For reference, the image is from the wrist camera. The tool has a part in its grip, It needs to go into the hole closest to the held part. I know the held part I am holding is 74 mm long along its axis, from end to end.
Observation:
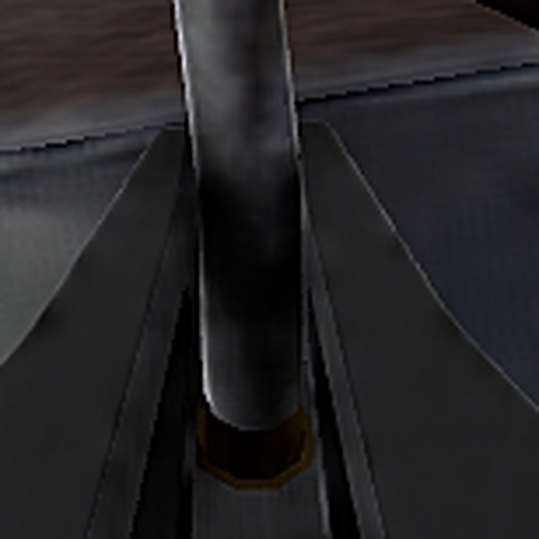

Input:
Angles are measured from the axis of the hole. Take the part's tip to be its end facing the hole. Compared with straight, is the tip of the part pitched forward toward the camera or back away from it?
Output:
The tip is pitched back away from the camera.
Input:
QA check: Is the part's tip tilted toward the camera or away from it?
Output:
The tip is tilted 10° away from the camera.
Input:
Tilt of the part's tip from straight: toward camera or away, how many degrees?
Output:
Away, 10°
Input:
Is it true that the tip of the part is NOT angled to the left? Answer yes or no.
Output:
yes
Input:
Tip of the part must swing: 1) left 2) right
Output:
1
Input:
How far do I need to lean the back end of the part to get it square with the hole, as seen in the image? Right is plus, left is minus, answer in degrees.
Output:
4°
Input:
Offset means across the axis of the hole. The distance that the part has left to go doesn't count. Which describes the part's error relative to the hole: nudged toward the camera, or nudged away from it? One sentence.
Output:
It's nudged away from the camera.
